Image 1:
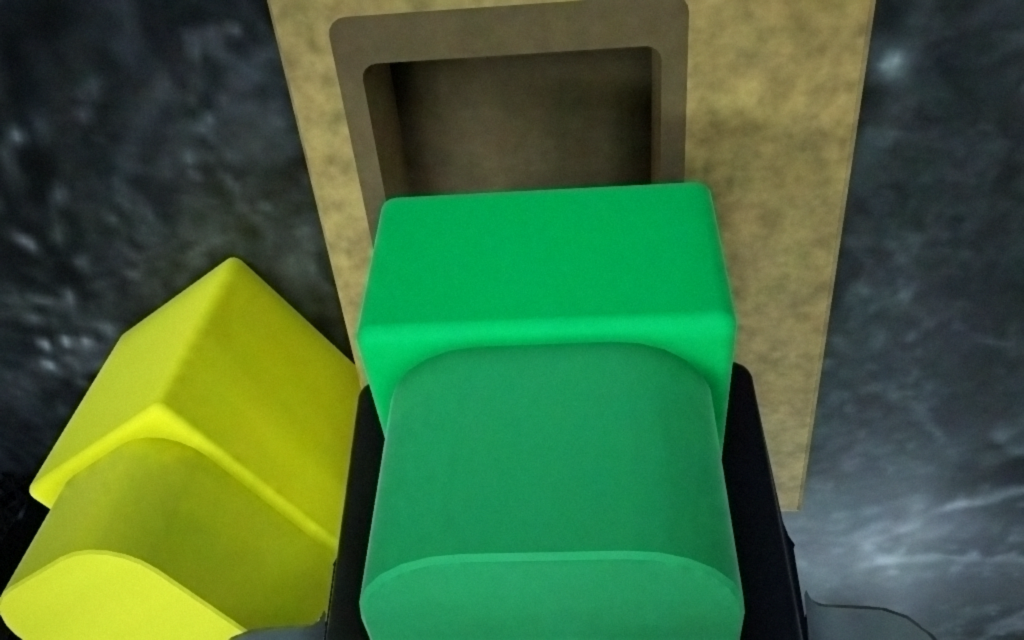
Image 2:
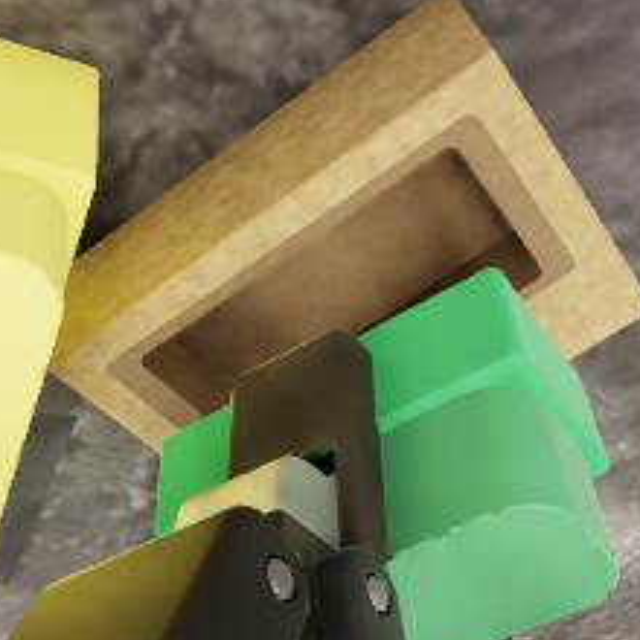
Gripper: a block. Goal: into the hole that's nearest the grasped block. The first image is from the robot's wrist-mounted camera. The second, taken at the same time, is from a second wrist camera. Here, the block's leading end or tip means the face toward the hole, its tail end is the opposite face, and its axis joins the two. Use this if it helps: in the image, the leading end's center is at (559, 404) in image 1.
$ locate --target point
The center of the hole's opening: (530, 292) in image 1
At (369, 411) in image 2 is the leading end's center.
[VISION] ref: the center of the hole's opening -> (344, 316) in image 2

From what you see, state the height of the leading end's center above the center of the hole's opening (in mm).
20.1
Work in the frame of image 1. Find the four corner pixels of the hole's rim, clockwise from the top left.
(360, 64), (661, 45), (657, 462), (437, 467)
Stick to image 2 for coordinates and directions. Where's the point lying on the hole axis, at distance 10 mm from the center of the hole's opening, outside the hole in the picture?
(354, 352)
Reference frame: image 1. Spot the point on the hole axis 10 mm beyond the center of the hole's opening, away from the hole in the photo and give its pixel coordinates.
(527, 338)
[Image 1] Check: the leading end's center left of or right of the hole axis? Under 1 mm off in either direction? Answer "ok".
right
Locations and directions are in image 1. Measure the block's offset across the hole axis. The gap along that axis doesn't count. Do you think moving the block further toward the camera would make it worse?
No
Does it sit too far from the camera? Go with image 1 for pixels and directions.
Yes.
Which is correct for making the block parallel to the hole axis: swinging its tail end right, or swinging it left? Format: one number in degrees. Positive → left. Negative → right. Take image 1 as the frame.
1
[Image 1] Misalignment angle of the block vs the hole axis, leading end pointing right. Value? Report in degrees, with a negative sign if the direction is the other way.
-1
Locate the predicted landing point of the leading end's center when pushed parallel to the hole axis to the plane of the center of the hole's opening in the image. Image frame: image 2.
(347, 335)
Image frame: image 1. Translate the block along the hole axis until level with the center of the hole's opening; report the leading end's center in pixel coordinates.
(560, 303)
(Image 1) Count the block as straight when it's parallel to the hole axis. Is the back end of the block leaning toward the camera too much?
No
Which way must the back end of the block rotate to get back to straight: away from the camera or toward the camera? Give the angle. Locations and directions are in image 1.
Toward the camera, 7°
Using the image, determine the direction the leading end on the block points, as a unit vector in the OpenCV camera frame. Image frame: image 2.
[-0.08, -0.68, 0.73]
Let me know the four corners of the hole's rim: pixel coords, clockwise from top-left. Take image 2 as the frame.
(136, 360), (452, 142), (545, 274), (256, 458)
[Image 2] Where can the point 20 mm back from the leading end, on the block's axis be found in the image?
(381, 511)
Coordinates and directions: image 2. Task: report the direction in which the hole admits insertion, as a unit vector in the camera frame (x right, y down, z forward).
[-0.18, -0.61, 0.77]
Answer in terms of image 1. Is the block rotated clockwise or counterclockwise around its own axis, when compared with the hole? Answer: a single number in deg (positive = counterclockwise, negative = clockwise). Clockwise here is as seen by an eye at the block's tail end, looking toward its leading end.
0
